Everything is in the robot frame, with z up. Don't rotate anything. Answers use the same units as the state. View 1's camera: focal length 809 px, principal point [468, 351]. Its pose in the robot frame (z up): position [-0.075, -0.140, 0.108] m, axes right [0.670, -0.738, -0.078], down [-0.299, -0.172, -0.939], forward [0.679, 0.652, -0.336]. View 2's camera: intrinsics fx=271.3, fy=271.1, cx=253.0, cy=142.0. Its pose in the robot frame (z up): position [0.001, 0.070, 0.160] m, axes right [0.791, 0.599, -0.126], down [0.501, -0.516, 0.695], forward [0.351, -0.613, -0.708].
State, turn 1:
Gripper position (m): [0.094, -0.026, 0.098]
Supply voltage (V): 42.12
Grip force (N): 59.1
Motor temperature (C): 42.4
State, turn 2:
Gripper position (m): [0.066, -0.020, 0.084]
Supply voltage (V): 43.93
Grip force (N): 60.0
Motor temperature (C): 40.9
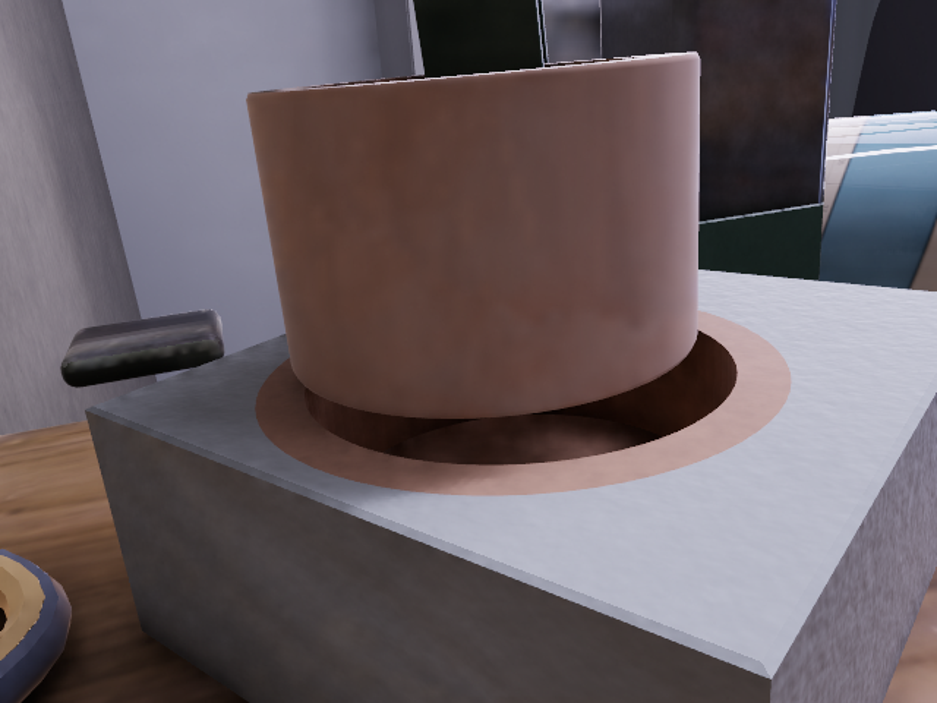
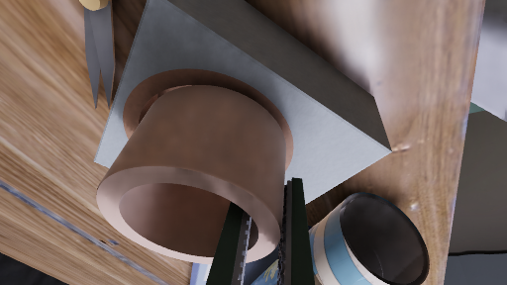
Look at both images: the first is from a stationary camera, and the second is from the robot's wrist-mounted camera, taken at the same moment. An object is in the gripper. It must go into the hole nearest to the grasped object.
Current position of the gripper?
[0.066, -0.020, 0.084]
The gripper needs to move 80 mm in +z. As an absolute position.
[0.066, -0.020, 0.164]
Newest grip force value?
60.0 N
